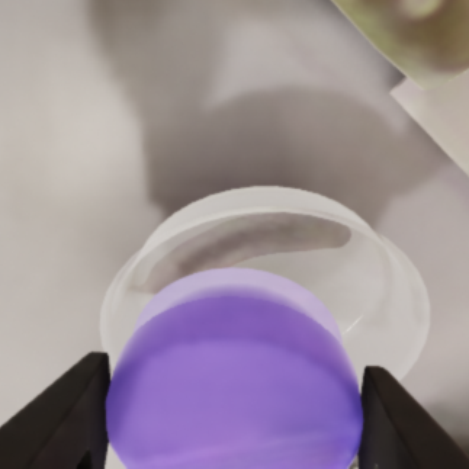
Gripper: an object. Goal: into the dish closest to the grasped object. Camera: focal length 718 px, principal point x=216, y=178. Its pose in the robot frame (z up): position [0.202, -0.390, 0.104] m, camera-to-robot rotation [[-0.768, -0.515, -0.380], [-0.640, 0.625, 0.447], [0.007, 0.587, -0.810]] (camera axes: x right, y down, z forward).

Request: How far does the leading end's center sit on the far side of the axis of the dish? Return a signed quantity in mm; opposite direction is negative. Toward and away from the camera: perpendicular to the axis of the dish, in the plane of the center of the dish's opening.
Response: 0

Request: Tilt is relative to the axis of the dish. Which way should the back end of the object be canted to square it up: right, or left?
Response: It should be canted right.

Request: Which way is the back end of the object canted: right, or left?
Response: It's canted left.

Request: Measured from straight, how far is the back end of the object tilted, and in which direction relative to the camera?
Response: 8°, toward the camera

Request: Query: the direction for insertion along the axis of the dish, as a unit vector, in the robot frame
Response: [0.00, 0.00, -1.00]

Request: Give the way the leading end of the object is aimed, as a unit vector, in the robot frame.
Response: [-0.14, 0.06, -0.99]

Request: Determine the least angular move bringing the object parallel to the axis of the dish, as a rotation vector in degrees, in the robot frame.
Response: [-4, -8, 0]

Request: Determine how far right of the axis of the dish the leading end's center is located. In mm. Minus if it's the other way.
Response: -5

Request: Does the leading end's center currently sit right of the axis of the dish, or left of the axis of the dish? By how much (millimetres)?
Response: left, 5 mm

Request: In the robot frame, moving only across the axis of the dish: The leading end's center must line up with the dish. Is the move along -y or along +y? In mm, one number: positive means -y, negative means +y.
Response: 3
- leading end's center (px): x=236, y=353
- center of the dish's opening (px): x=264, y=333
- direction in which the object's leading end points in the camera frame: [0.06, -0.47, 0.88]
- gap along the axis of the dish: 5 mm
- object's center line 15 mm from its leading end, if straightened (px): x=239, y=426
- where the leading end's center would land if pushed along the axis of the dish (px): x=235, y=333
